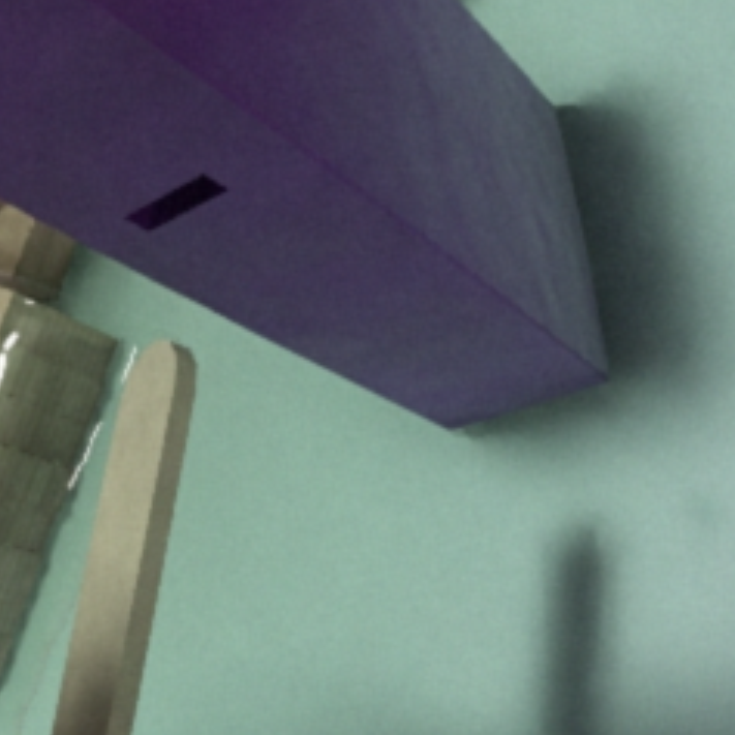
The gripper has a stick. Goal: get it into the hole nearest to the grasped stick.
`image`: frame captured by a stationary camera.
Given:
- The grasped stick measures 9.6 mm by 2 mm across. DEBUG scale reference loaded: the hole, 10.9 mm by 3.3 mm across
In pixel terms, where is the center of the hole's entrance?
(174, 204)
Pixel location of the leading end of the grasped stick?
(166, 343)
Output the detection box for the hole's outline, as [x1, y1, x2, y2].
[123, 173, 229, 231]
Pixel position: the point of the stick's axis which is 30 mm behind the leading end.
(97, 695)
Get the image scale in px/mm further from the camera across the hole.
6.0
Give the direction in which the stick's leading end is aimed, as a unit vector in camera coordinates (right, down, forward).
[0.17, -0.87, 0.47]
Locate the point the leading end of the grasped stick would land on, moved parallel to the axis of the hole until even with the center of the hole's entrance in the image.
(177, 204)
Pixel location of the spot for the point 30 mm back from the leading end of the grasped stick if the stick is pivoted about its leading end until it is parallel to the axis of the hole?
(142, 701)
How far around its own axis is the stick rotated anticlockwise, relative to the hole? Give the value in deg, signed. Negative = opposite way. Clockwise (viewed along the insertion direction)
13
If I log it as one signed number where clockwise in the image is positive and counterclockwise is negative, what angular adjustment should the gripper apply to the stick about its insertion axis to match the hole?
13°
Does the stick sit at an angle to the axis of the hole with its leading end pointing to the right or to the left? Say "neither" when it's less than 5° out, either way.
right
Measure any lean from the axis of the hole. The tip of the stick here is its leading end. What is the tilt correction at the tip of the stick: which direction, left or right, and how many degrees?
Left, 7°
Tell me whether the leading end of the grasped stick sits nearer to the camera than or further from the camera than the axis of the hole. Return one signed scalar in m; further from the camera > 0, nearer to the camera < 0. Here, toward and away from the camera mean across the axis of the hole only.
-0.0001
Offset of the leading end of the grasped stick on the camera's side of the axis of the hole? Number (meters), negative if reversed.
0.0001
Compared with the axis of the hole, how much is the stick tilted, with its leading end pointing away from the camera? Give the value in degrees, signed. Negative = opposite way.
-6
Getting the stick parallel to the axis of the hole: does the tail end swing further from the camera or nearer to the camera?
nearer
